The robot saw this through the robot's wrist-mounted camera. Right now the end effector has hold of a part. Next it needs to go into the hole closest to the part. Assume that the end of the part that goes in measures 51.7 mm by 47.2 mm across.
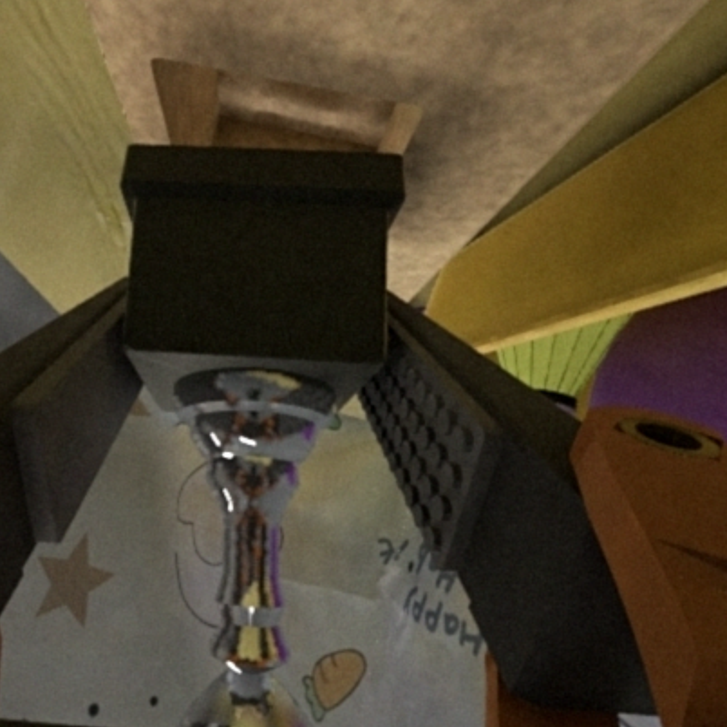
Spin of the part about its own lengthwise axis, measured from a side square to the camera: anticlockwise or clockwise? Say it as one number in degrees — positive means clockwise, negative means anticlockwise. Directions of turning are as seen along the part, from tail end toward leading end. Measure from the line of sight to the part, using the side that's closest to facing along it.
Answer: 1.1
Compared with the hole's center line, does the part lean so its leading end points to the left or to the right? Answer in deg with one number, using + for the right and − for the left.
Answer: -10.9
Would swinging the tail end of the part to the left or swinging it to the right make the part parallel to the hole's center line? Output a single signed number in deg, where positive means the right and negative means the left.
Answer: -10.9
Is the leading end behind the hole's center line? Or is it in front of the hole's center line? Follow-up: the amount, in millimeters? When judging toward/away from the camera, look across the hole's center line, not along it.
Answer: in front, 0.1 mm
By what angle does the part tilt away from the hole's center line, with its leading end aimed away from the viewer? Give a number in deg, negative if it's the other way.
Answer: 9.4
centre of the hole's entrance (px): (273, 177)
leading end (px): (255, 242)
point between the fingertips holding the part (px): (250, 324)
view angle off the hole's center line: 55.9°
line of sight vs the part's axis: 54.7°
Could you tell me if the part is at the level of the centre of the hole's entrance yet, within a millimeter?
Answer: no
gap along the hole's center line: 16.2 mm
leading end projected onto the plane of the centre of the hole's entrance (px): (273, 177)
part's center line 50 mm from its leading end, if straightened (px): (193, 463)
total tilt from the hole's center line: 14.3°
